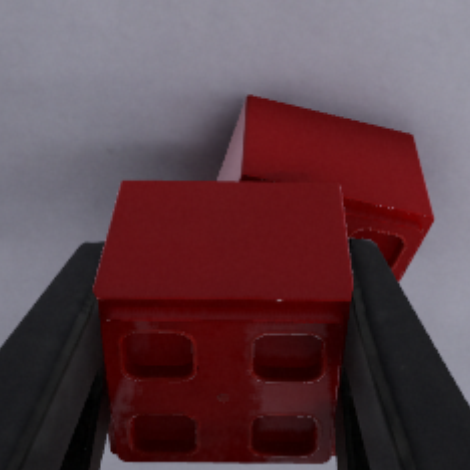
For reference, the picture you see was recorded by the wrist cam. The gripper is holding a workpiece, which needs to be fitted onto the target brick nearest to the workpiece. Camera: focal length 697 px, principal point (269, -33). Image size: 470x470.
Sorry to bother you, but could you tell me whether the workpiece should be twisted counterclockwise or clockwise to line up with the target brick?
Clockwise
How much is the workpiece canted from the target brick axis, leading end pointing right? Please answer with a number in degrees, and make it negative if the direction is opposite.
-0.9
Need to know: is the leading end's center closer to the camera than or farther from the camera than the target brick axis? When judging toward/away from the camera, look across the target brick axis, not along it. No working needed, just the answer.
closer
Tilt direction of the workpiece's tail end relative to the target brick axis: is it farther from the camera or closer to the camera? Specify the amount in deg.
closer, 1.3 degrees
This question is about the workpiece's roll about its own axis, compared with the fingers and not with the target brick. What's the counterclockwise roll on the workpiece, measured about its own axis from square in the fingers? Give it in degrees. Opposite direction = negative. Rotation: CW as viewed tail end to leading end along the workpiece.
1.0
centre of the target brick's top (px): (309, 273)
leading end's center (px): (231, 259)
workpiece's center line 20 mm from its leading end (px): (223, 390)
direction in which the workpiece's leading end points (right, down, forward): [0.00, -0.44, 0.90]
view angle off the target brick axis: 51.4 degrees
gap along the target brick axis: 3.1 mm
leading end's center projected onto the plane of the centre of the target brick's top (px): (232, 242)
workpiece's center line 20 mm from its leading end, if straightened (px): (221, 392)
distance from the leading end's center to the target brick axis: 13.9 mm
